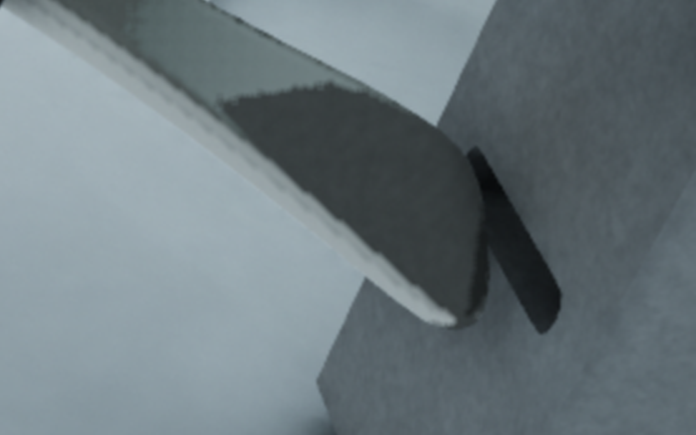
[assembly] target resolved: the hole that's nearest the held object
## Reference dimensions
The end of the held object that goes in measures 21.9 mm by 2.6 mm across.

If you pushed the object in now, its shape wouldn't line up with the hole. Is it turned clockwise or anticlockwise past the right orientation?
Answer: It's turned clockwise past it.
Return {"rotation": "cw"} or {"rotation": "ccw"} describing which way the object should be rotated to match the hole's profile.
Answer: {"rotation": "ccw"}
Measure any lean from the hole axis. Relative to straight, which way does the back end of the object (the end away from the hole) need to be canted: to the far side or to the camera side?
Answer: Far side
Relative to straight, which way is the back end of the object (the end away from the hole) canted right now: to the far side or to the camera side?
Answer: Camera side
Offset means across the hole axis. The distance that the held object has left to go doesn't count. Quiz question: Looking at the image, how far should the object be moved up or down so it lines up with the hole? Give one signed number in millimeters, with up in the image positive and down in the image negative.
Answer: +1.9 mm
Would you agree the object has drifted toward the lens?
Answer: Yes
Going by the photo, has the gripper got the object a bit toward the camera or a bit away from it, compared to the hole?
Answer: A bit toward the camera, 1.3 mm.
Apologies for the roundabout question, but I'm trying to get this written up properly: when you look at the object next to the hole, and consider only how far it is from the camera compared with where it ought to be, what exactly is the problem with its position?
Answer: It's too close to the camera
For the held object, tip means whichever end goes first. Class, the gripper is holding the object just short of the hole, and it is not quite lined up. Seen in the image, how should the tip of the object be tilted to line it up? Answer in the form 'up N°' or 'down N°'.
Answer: up 19°
